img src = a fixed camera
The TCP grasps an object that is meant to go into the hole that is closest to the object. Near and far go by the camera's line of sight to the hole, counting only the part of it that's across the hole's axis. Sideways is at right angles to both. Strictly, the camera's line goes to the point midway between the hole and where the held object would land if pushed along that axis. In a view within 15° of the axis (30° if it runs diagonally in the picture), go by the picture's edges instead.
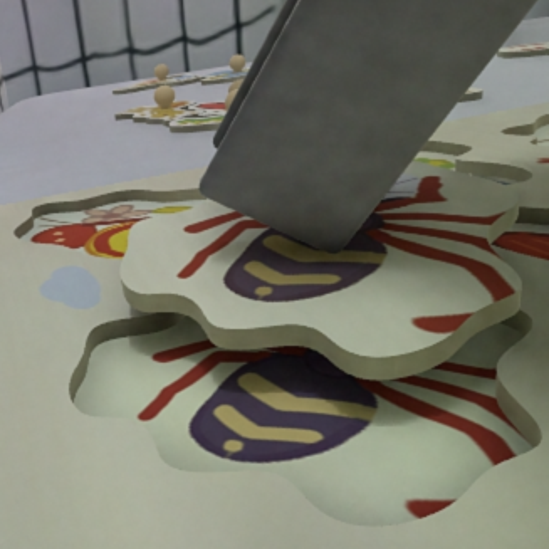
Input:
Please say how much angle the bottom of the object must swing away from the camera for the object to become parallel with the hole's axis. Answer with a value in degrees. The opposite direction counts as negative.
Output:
-7.9
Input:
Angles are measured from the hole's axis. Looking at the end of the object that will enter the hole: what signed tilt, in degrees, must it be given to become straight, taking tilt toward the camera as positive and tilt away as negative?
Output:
7.9°
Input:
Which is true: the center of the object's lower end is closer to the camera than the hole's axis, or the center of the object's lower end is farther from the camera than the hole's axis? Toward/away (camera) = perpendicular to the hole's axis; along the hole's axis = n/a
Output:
Farther
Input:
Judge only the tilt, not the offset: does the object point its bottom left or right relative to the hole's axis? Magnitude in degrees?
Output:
Left, 0.4°
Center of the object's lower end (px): [318, 248]
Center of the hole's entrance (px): [296, 347]
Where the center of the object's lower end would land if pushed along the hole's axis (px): [320, 290]
